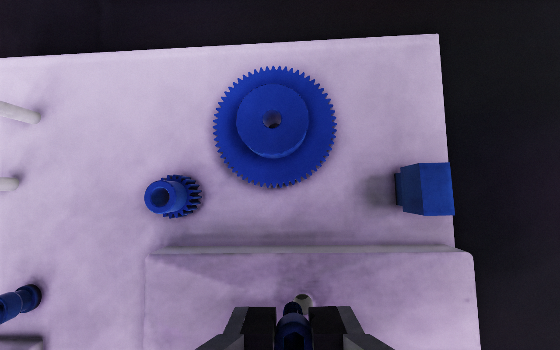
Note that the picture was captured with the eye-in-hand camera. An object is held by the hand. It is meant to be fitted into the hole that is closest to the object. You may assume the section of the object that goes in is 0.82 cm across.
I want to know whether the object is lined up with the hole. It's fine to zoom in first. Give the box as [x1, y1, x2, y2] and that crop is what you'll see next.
[240, 250, 340, 350]
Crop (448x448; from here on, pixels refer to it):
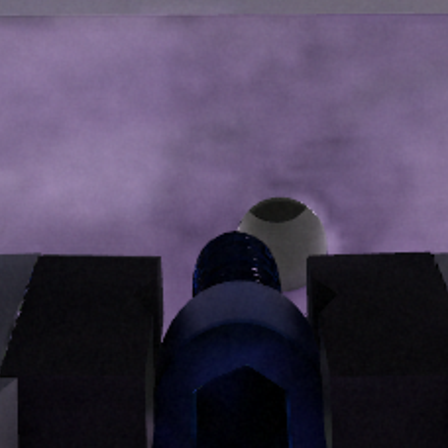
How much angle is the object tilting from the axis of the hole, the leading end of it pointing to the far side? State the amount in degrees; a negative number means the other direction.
9
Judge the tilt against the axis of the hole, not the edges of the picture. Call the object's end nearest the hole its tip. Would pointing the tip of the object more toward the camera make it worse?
No
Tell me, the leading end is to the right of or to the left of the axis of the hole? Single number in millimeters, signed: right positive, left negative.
-4.6
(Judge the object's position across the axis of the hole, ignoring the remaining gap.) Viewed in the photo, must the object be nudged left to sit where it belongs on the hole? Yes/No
No
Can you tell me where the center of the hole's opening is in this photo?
(281, 244)
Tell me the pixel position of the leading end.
(236, 276)
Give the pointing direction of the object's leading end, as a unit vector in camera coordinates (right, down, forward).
[0.05, 0.23, 0.97]
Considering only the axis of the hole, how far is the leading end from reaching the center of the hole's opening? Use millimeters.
5.1 mm
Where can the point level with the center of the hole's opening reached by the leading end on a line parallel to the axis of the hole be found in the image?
(235, 248)
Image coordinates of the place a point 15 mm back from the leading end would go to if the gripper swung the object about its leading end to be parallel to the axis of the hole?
(237, 381)
